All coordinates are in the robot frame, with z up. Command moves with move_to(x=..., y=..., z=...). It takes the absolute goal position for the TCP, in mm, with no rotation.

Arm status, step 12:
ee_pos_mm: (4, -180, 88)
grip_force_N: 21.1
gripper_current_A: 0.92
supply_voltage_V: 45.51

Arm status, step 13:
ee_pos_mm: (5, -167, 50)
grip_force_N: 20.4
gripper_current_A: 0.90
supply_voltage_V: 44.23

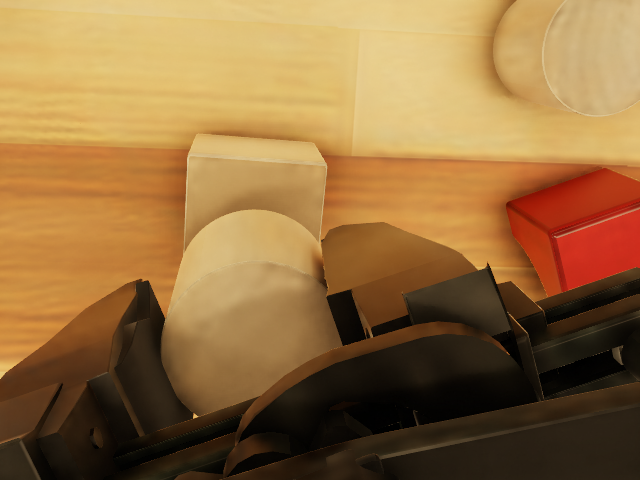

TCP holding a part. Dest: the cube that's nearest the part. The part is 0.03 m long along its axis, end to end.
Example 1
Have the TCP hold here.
move_to(x=5, y=-167, z=50)
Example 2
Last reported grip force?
20.4 N
